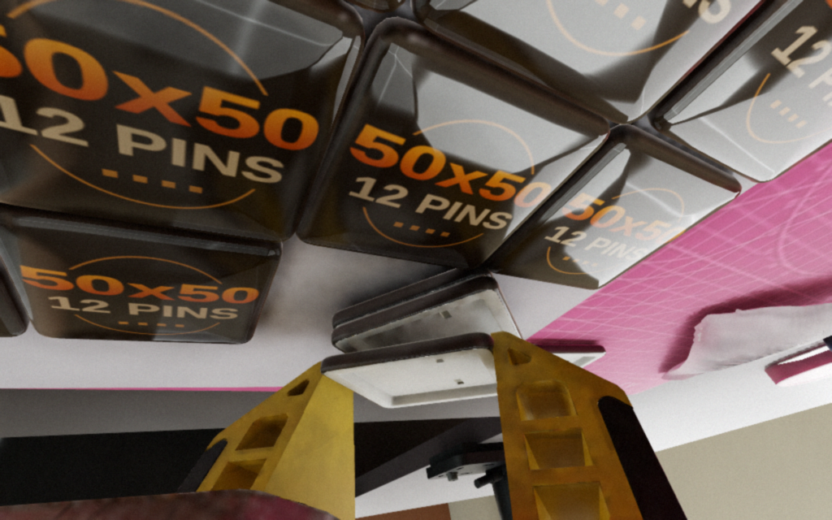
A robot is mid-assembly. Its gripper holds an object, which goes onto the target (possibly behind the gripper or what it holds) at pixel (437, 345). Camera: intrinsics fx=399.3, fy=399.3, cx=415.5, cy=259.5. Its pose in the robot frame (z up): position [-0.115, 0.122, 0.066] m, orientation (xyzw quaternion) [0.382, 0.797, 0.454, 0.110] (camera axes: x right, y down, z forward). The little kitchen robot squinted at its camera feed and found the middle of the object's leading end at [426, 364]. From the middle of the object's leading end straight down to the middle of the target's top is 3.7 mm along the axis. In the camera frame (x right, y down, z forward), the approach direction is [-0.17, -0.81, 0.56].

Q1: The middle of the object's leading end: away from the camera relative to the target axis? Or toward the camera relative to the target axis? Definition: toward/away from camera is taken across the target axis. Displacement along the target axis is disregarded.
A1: away
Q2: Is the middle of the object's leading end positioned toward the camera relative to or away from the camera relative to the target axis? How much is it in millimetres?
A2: away, 5.2 mm
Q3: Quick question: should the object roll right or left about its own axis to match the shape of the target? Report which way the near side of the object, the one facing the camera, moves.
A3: left
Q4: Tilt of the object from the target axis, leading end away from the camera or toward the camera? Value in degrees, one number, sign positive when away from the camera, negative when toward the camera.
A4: -1
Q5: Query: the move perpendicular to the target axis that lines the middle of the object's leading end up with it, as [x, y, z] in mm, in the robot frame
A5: [-7.0, -0.9, 0.0]
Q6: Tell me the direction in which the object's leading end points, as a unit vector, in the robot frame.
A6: [-0.12, 0.08, -0.99]
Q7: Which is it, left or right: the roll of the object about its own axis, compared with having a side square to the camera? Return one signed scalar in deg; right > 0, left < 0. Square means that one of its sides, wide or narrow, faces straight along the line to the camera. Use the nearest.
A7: -17
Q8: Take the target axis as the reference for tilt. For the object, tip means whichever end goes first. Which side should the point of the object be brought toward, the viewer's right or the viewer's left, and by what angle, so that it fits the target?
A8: The viewer's left, 8°
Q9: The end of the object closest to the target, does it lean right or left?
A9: It leans right.
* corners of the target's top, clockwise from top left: [324, 343], [498, 284], [526, 346], [396, 385]
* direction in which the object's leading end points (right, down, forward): [-0.03, -0.84, 0.55]
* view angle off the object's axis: 72 degrees
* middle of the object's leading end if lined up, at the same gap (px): [439, 356]
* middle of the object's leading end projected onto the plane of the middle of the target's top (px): [424, 354]
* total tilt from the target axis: 8 degrees
